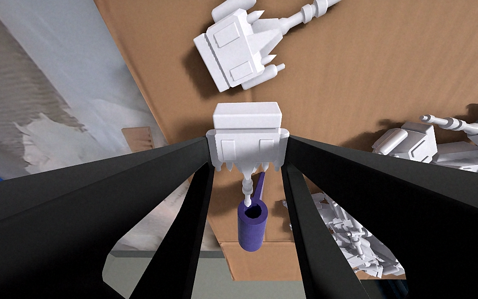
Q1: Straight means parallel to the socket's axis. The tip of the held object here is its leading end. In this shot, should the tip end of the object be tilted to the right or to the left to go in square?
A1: It should be tilted to the left.

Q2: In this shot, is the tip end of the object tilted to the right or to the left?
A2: It's tilted to the right.

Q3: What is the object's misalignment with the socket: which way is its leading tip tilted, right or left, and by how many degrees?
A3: Right, 2 degrees

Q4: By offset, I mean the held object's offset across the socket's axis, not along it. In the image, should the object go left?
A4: No
